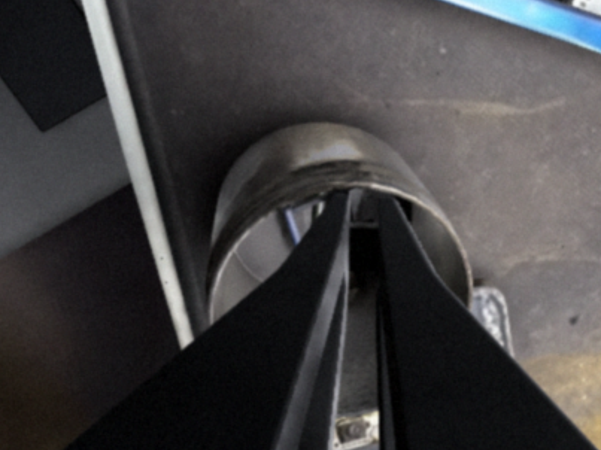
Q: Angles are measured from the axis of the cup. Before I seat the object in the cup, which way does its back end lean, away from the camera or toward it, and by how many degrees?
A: Toward the camera, by 15 degrees.
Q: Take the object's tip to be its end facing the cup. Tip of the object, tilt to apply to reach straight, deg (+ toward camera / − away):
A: 15°
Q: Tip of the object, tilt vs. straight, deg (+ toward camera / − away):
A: -15°
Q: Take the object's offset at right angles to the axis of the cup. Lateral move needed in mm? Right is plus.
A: -8.1 mm
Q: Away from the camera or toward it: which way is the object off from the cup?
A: toward
